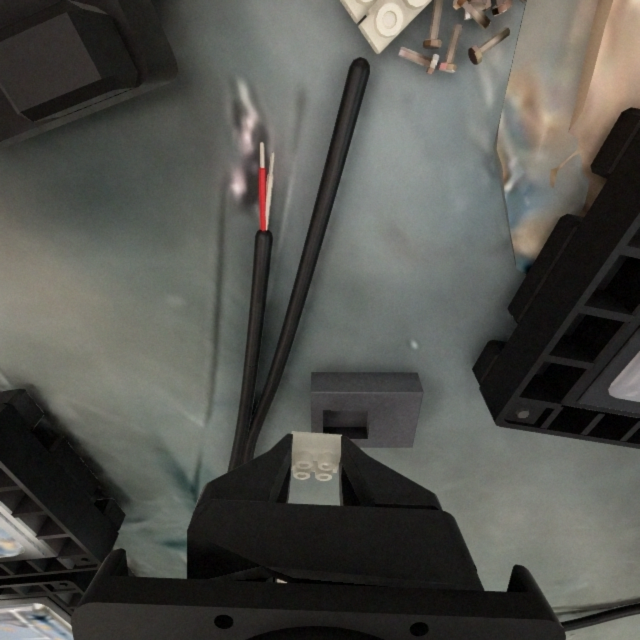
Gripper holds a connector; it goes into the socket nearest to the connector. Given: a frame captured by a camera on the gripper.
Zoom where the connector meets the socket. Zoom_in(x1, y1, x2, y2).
zoom_in(200, 300, 410, 510)
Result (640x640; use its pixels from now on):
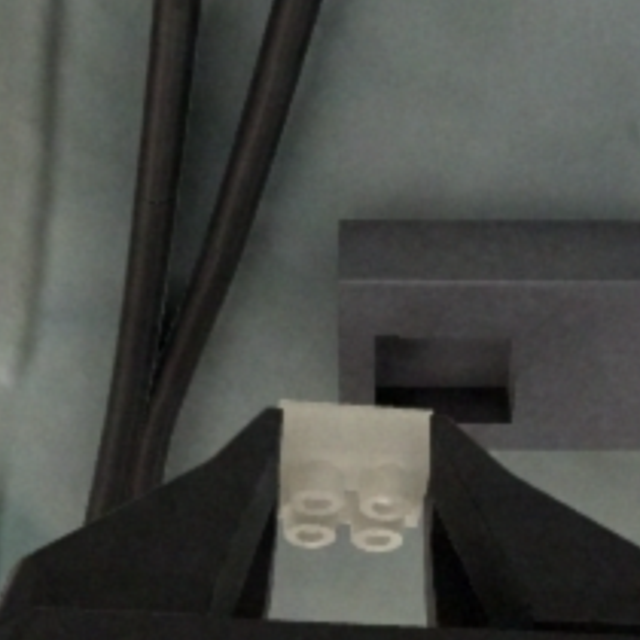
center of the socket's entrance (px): (445, 381)
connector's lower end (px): (349, 434)
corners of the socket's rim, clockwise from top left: (375, 336), (521, 337), (512, 423), (374, 423)

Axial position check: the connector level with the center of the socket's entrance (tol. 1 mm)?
no
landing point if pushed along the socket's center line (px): (351, 346)
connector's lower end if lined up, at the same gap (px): (452, 470)

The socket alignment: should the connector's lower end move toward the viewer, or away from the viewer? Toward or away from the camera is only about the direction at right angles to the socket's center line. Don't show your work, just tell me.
away

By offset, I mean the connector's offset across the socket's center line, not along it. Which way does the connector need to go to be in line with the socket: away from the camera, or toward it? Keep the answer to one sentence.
It needs to go away from the camera.

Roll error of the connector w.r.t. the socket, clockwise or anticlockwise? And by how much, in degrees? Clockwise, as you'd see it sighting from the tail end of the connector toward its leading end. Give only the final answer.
6.8° clockwise

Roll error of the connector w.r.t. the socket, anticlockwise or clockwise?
clockwise

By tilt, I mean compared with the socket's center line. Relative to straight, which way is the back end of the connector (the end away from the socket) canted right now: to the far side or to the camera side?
Far side

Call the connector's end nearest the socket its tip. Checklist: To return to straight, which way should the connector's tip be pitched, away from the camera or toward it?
The tip should be pitched 10.2° away from the camera.

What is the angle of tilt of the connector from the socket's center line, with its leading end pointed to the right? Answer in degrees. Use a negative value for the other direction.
+0.8
